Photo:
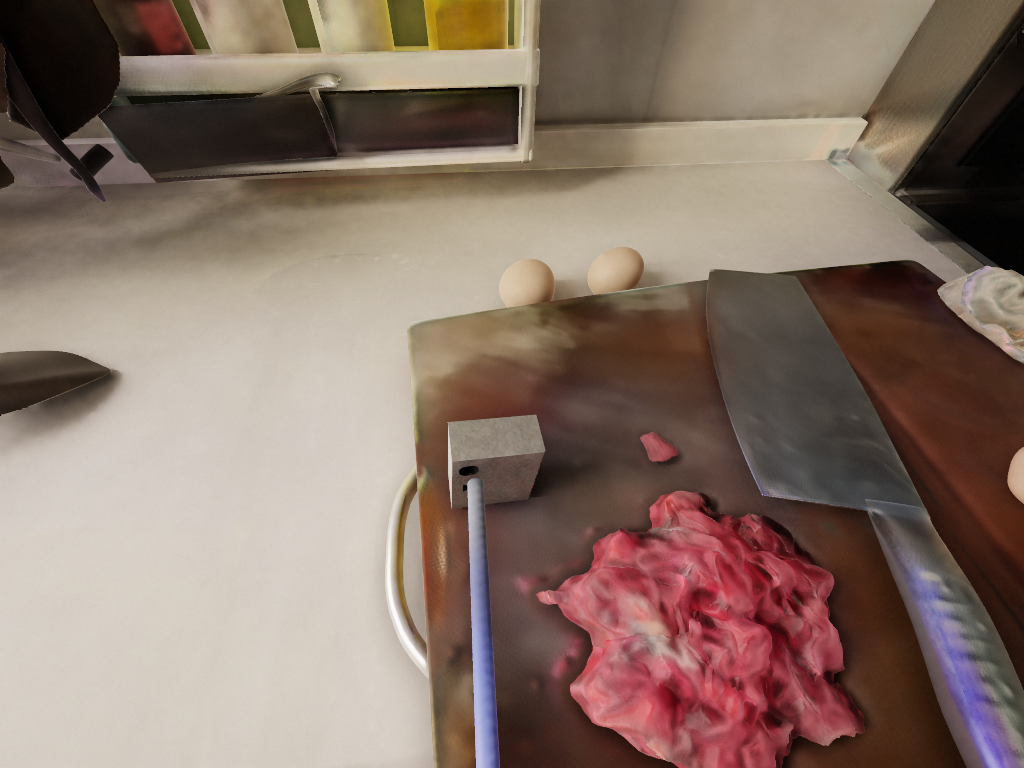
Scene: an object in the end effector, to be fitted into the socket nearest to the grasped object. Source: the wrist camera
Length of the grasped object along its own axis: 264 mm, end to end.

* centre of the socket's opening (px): (468, 470)
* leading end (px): (475, 481)
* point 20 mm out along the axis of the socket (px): (474, 514)
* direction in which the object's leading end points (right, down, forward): [-0.10, -0.69, 0.71]
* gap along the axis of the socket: 6.3 mm
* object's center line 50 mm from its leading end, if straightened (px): (492, 608)
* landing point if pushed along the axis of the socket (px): (473, 468)
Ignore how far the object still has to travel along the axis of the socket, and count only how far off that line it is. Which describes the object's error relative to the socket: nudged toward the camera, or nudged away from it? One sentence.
It's nudged toward the camera.
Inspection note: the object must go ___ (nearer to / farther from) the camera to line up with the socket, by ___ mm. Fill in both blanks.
Farther from, 1.7 mm
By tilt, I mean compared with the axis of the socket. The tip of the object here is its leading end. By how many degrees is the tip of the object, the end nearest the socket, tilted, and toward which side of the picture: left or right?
5° to the right
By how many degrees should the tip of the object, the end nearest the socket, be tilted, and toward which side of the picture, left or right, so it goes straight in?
5° to the left
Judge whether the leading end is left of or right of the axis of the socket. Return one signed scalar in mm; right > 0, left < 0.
2.3
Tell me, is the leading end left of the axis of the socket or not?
no
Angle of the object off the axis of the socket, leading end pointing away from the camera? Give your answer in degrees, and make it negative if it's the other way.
8
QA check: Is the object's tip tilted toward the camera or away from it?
The tip is tilted 8° away from the camera.
